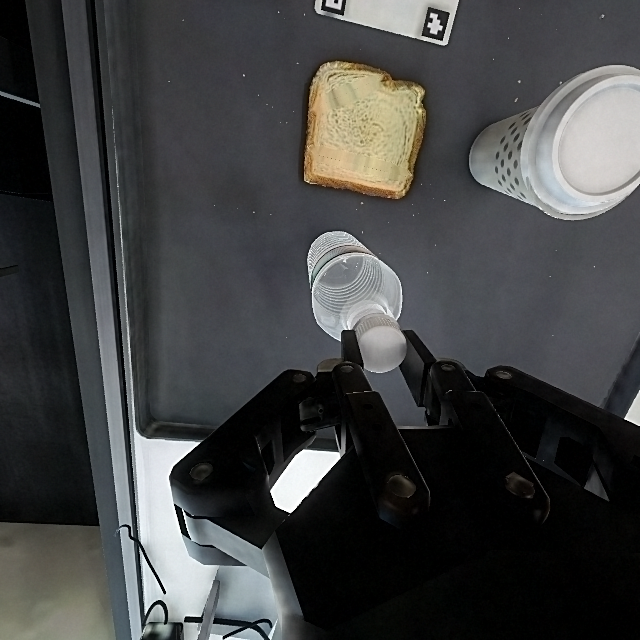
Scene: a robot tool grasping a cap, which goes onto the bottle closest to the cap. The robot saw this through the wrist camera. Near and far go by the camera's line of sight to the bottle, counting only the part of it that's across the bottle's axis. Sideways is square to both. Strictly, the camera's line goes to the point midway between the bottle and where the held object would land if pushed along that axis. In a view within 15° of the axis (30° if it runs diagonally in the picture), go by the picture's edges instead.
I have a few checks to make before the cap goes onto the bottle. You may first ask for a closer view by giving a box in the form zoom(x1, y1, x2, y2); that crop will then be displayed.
zoom(320, 280, 420, 380)
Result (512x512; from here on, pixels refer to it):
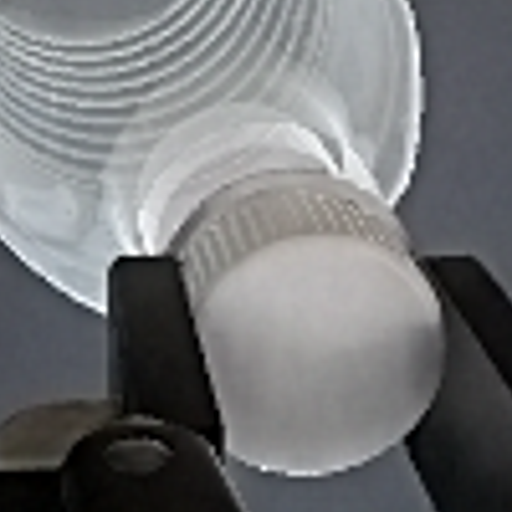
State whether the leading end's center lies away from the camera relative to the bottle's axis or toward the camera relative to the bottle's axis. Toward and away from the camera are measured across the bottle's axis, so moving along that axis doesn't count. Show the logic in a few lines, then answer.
Leading end at (283, 290), bottle at (258, 245)
Gap along the axis ≈ 2.8 mm
Pushed straight on, it lands at (277, 279)
Its miss has a component of 39.6 px away from the camera
Scale that way ≈ 8.66 px/mm
Offset = 39.6 / 8.66 = 4.6 mm
Answer: away
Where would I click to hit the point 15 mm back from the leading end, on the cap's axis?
(312, 355)
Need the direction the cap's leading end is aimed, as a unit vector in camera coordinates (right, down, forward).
[-0.03, -0.36, 0.93]
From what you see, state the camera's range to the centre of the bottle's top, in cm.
17.4 cm
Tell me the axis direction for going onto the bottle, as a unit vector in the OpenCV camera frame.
[-0.05, -0.37, 0.93]
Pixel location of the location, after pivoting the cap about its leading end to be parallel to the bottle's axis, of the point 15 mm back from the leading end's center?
(315, 357)
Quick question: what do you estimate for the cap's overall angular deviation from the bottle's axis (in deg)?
1°
